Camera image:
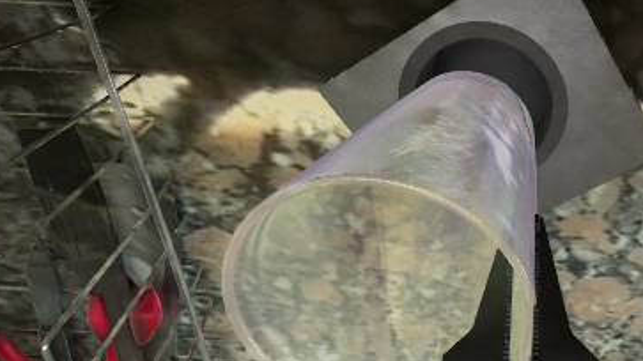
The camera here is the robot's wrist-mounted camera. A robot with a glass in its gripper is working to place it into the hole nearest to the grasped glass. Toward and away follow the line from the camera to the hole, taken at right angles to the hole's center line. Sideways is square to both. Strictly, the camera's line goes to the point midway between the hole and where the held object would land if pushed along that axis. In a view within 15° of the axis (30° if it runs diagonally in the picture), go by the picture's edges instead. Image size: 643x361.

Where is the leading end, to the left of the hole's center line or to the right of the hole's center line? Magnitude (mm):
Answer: 1.2 mm left
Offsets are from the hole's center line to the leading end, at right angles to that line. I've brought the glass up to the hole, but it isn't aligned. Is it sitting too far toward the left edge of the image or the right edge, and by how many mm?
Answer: The left edge, 1.2 mm
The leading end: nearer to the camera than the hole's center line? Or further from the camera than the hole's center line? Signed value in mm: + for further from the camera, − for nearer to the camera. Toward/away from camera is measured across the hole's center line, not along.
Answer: 7.7
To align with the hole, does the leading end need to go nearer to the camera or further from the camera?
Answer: Nearer
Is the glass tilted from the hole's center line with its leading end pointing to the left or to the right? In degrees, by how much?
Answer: 1 degree right
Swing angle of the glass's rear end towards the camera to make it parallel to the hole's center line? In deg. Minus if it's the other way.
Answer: -1
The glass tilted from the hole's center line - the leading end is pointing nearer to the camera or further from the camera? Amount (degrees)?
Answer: 1 degree further
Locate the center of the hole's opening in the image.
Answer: (483, 107)
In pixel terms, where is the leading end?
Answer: (469, 133)
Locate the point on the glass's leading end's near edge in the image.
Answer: (493, 76)
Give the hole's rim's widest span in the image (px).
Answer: 141
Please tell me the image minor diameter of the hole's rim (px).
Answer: 129
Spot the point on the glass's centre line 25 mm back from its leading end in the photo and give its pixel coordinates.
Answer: (457, 157)
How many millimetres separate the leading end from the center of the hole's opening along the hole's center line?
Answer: 13.9 mm
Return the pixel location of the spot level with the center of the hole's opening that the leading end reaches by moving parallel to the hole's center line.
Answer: (474, 121)
